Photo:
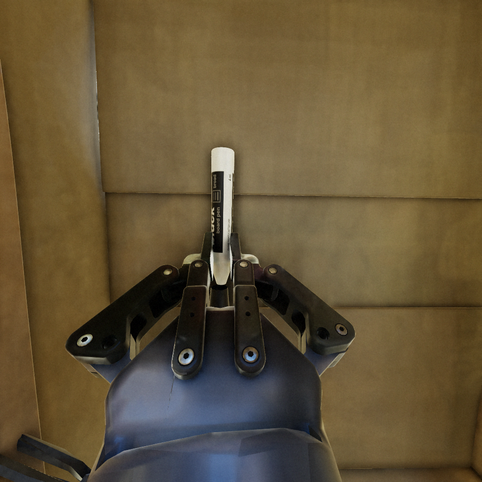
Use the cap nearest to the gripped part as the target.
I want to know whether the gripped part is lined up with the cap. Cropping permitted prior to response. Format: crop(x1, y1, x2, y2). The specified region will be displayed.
crop(170, 200, 270, 300)
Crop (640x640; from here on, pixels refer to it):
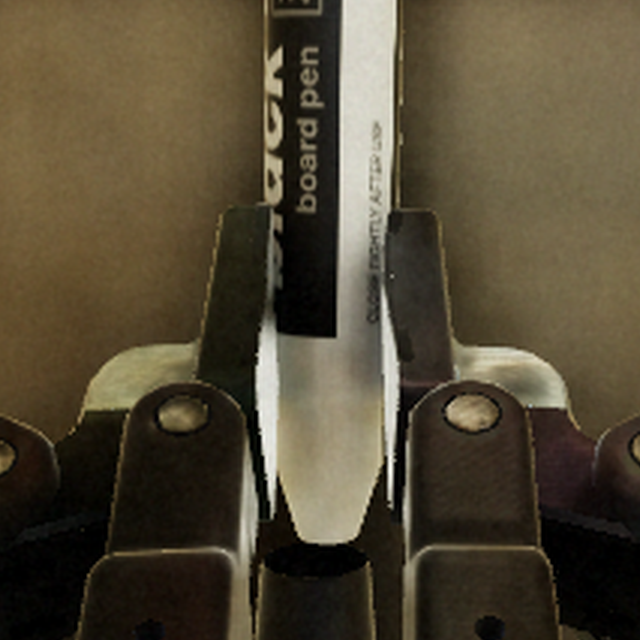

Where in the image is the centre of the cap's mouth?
(315, 561)

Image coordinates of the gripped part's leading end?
(327, 534)

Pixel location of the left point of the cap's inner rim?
(262, 562)

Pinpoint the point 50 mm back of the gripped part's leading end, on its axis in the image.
(332, 164)

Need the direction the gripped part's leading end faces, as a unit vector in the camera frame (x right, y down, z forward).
[-0.02, 0.99, 0.12]

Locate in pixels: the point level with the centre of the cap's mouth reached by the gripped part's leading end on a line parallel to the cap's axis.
(327, 567)

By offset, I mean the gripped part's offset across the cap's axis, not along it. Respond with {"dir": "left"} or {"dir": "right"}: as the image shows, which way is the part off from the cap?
{"dir": "right"}
